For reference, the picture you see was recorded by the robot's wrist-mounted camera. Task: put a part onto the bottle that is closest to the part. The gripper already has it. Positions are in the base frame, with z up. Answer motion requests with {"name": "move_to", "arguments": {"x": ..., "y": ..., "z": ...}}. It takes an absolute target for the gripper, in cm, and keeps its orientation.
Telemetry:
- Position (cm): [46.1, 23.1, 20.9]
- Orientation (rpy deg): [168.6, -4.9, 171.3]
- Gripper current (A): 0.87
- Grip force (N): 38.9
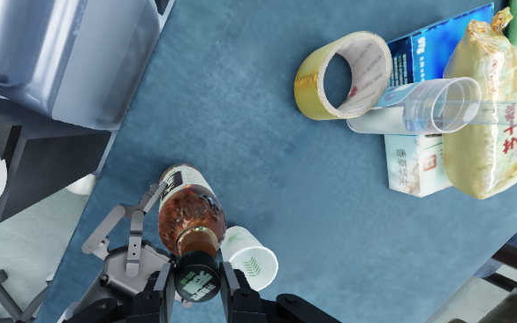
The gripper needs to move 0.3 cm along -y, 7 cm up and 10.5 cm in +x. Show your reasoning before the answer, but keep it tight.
Now at [46.1, 23.1, 20.9]
Move by [10.5, -0.3, 7.0]
x: 46.1 + 10.5 = 56.6
y: 23.1 - 0.3 = 22.8
z: 20.9 + 7.0 = 27.9
=> {"name": "move_to", "arguments": {"x": 56.6, "y": 22.8, "z": 27.9}}

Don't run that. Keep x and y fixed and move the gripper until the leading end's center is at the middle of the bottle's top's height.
{"name": "move_to", "arguments": {"x": 46.1, "y": 23.1, "z": 20.6}}
